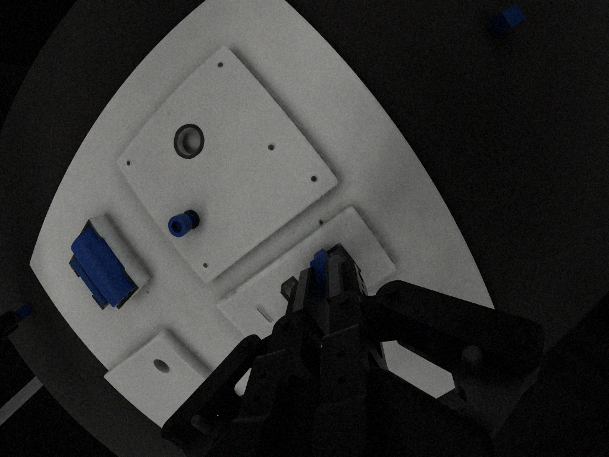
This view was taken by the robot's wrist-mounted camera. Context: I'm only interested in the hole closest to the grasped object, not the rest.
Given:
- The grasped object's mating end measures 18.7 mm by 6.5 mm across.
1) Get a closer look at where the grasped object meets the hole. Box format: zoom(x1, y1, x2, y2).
zoom(270, 200, 380, 310)
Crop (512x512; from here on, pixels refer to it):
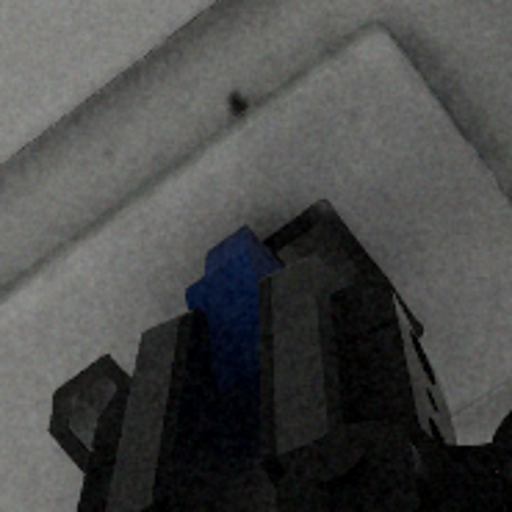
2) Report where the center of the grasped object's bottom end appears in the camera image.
[270, 289]
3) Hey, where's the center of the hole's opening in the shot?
[341, 292]
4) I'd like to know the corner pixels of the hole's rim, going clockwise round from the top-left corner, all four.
[274, 253], [321, 220], [405, 330], [359, 360]
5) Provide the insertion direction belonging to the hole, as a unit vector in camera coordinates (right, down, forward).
[0.07, -0.27, 0.96]
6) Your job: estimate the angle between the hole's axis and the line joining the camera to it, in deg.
23
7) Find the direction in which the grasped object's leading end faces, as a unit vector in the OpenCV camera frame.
[0.07, -0.38, 0.92]
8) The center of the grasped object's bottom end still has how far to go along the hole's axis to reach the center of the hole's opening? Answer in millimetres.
3.0 mm
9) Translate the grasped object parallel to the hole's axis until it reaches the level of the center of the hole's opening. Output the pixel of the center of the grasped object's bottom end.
[270, 280]
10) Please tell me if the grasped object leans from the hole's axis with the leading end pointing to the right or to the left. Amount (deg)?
1° right
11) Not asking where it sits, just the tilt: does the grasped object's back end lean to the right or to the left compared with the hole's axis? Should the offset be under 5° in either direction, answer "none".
none
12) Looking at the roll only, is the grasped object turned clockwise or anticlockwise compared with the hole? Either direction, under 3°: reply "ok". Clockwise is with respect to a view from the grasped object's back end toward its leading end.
ok
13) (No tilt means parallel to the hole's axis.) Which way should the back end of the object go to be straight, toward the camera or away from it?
Toward the camera, by 6°.
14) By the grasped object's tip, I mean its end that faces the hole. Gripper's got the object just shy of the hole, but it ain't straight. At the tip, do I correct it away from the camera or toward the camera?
Away
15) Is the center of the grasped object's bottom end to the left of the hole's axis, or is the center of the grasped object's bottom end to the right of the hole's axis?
left
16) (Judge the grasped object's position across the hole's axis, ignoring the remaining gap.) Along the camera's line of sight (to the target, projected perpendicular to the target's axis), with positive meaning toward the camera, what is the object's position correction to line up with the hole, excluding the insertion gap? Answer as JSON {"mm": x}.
{"mm": -2.9}
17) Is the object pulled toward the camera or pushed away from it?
pulled
